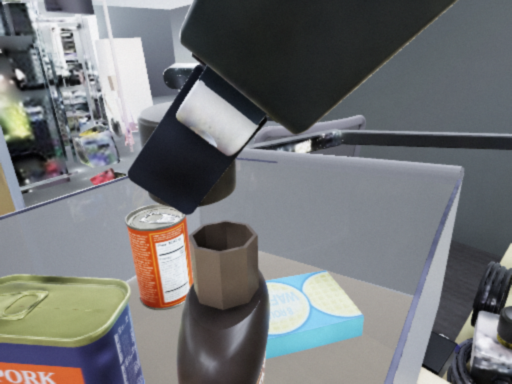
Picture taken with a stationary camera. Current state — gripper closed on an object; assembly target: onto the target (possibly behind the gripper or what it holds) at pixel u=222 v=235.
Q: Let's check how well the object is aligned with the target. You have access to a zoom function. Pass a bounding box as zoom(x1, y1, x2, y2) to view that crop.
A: zoom(90, 90, 300, 300)
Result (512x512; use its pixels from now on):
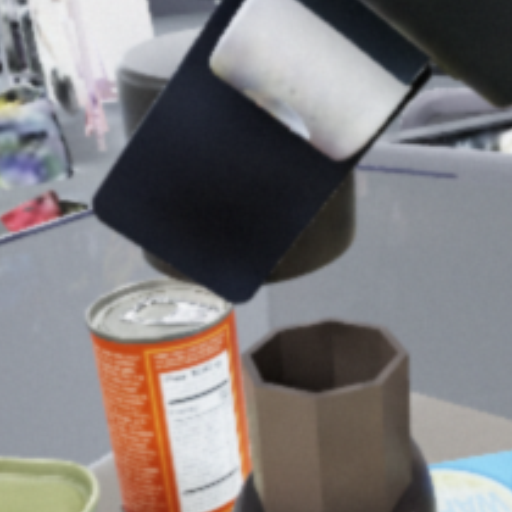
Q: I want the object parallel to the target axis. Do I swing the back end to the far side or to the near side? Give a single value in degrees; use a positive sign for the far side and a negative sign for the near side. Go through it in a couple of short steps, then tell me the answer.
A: Lower end at (250, 234)
10 mm back along its center line: (243, 169)
If it were straight, that would be at (243, 166)
The difference has a component of 2.3 px to the near side
At about 1.96 px/mm, that's 2.3 / 1.96 = 1.2 mm
Its back end leans asin(1.2 / 10) = 7° that way, so its lower end points to the far side
So: 7
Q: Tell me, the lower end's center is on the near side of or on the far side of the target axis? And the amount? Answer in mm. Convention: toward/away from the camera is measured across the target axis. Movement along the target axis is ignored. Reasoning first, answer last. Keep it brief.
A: Lower end at (250, 234), target at (323, 353)
Gap along the axis ≈ 19.3 mm
Pushed straight on, it lands at (262, 354)
Its miss has a component of 5.9 px to the far side
Scale that way ≈ 3.16 px/mm
Offset = 5.9 / 3.16 = 1.9 mm
So: 1.9 mm to the far side
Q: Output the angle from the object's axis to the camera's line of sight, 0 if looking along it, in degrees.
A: 63
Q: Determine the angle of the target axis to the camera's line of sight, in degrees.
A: 62
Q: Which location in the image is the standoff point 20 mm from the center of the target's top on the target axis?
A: (314, 229)
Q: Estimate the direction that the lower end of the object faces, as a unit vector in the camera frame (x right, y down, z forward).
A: [0.01, 0.88, 0.47]
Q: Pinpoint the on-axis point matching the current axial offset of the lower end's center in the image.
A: (314, 233)
